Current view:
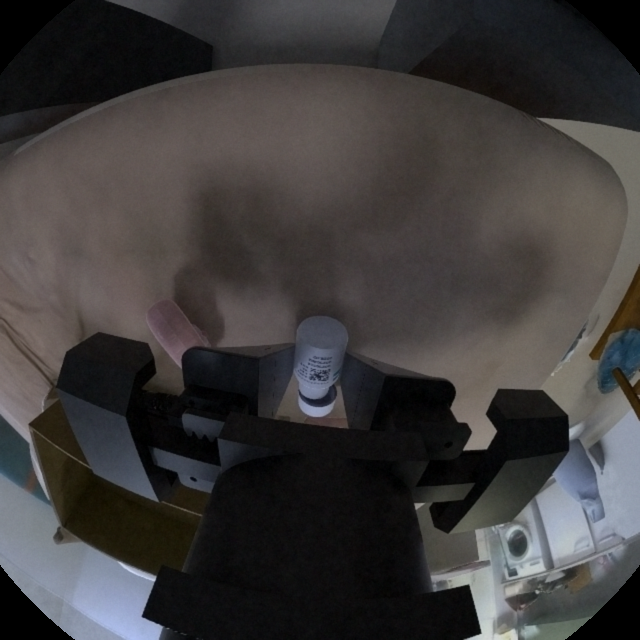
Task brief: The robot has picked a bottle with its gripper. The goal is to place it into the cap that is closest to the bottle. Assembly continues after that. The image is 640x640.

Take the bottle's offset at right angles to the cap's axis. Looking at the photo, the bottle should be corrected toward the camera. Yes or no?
Yes
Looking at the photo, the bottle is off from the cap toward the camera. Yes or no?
No
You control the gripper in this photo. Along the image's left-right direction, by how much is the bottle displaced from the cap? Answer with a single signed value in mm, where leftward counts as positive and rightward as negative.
+3.0 mm
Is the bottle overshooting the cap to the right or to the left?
left
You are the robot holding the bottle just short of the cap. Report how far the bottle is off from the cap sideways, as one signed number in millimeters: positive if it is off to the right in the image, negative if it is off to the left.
-3.0 mm
